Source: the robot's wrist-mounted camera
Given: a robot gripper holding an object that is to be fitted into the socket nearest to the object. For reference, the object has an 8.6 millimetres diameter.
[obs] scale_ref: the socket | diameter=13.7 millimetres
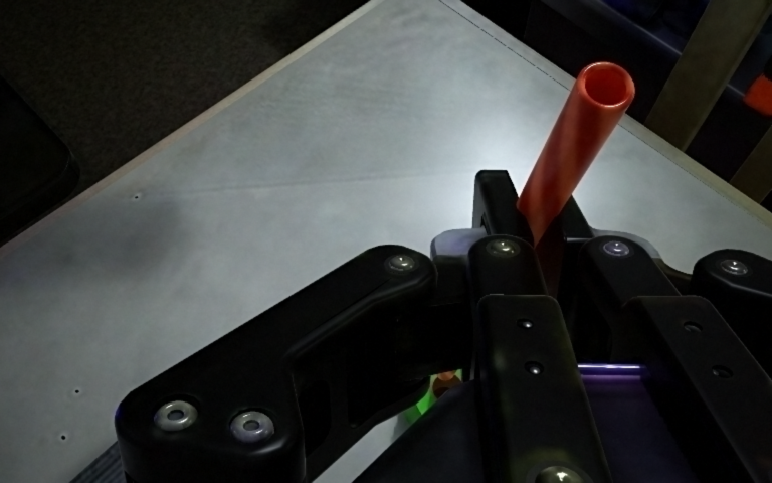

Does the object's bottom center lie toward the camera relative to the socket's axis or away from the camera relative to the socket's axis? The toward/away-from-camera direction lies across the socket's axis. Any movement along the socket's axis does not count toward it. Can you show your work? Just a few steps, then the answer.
Bottom at (445, 371), socket at (447, 388)
Gap along the axis ≈ 6.2 mm
Pushed straight in, it lands at (444, 376)
Its miss has a component of 11.2 px away from the camera
Scale that way ≈ 2.14 px/mm
Offset = 11.2 / 2.14 = 5.2 mm
=> Away
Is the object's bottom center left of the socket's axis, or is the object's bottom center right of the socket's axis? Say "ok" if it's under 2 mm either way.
Left
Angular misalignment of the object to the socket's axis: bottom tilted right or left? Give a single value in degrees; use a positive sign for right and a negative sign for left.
-4
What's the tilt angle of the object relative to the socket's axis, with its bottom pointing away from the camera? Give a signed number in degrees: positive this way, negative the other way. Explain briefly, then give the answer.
If it were straight, the object would be seen about 20° from end-on
It's seen about 12° from end-on
Its top leans 20 - 12 = 8° toward the camera, so its bottom points away from the camera
=> +8
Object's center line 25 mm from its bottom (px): (451, 359)
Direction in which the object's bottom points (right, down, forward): [-0.03, 0.35, 0.94]
